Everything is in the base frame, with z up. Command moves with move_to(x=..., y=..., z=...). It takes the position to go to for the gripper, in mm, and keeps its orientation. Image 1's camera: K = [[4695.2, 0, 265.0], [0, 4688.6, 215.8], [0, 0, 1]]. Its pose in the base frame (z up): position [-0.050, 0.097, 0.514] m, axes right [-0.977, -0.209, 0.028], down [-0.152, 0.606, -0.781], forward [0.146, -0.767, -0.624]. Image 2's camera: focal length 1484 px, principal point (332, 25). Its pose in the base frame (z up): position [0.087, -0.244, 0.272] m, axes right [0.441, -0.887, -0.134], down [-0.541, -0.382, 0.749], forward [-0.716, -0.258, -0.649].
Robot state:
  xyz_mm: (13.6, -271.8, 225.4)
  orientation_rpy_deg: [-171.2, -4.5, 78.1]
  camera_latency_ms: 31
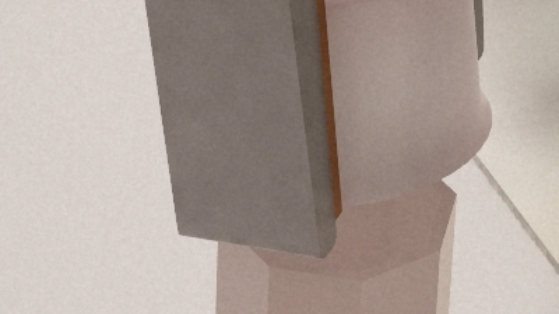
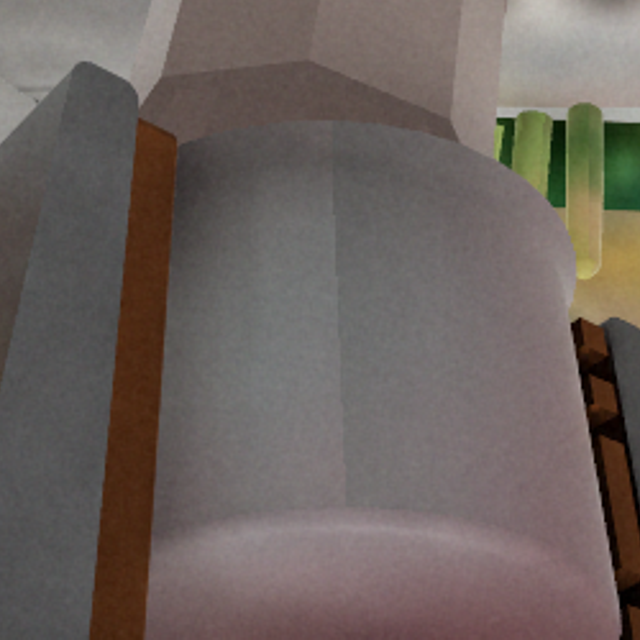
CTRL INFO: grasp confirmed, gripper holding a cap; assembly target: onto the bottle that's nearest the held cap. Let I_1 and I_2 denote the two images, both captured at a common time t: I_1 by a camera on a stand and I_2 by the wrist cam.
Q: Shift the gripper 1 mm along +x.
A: move_to(x=14.6, y=-271.8, z=225.4)
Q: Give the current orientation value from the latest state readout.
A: [-171.2, -4.5, 78.1]
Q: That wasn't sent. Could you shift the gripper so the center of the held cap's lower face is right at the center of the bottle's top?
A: move_to(x=12.5, y=-269.8, z=217.2)
